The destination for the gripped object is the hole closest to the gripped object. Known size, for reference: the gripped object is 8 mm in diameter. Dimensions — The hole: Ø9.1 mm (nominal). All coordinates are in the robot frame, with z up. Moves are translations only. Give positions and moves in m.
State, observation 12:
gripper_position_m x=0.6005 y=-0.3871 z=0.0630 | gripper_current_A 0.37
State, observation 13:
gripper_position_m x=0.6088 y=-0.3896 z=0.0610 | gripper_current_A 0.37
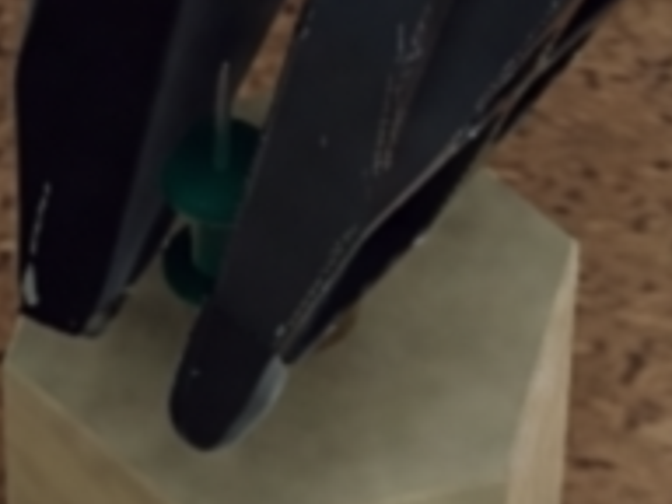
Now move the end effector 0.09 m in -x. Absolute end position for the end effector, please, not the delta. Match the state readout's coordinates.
x=0.5188 y=-0.3896 z=0.0610
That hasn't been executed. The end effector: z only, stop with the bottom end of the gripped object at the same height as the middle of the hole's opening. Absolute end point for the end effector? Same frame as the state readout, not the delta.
x=0.6088 y=-0.3896 z=0.0528
